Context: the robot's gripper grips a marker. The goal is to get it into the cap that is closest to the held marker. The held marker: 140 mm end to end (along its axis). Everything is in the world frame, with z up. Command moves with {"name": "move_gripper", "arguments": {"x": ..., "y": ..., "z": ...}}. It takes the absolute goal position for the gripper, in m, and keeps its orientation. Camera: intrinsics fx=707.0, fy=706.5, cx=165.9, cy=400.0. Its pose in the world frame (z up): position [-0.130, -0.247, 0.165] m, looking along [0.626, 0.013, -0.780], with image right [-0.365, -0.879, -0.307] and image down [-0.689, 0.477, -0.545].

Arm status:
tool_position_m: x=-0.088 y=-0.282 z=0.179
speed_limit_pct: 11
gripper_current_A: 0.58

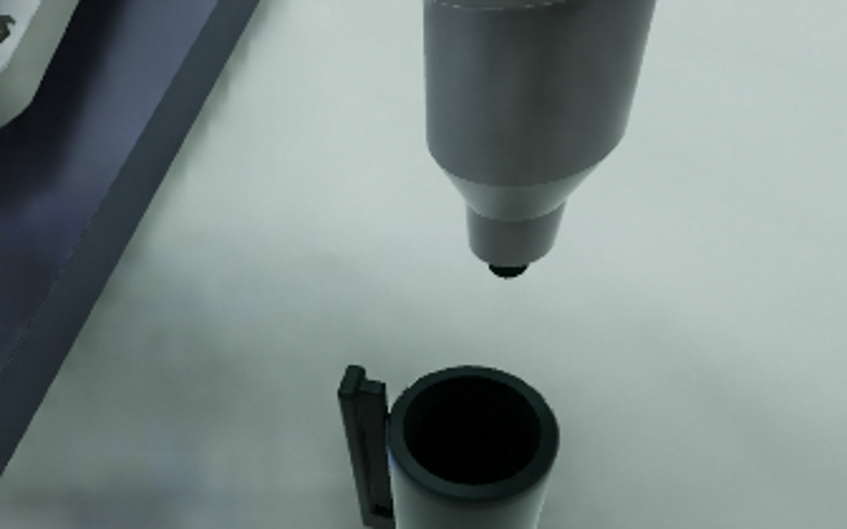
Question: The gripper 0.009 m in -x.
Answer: {"name": "move_gripper", "arguments": {"x": -0.097, "y": -0.282, "z": 0.179}}
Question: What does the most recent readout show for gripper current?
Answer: 0.58 A
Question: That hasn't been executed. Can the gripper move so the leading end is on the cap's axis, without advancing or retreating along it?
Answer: {"name": "move_gripper", "arguments": {"x": -0.092, "y": -0.276, "z": 0.179}}
